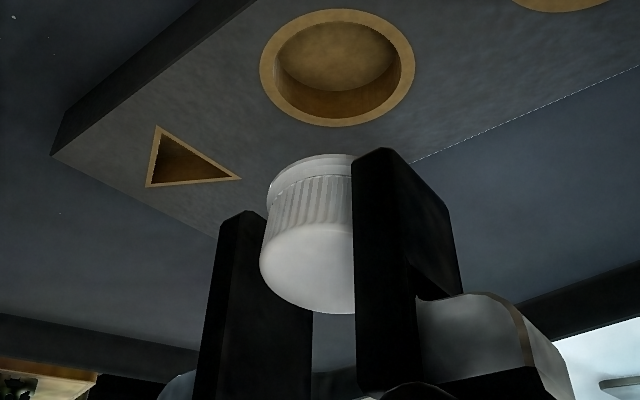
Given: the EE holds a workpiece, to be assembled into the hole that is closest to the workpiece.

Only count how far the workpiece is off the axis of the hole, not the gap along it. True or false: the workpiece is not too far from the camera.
True
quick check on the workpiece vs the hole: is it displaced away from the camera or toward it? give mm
toward the camera, 2 mm
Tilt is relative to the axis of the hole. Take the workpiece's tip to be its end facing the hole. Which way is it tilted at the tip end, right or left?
right
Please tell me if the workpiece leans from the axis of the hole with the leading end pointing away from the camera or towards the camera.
away
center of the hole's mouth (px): (337, 75)
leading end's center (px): (338, 205)
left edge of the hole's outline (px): (273, 77)
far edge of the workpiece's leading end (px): (339, 249)
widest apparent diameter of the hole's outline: 129 px
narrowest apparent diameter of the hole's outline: 97 px
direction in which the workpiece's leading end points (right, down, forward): [0.09, -0.73, 0.68]
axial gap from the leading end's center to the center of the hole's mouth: 37 mm
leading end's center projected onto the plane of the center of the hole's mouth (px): (335, 69)
